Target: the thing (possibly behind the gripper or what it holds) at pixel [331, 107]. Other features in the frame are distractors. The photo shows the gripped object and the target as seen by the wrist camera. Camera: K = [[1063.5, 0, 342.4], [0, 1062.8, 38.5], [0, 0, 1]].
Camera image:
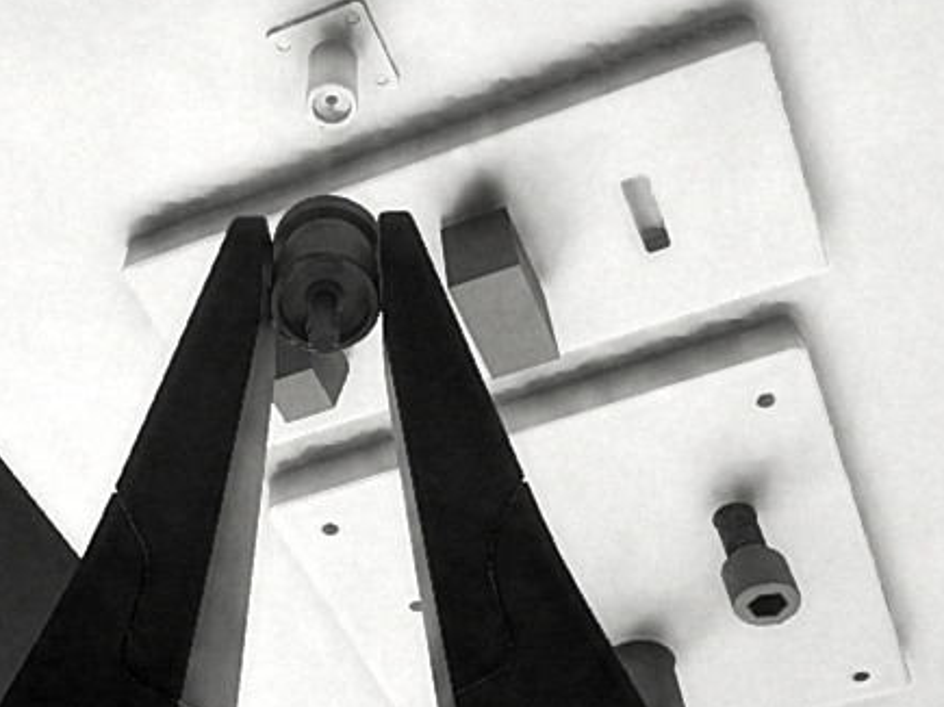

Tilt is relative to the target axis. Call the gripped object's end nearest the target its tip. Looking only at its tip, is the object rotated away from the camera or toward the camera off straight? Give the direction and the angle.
Away from the camera, 9°

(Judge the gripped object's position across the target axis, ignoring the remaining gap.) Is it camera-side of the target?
No.
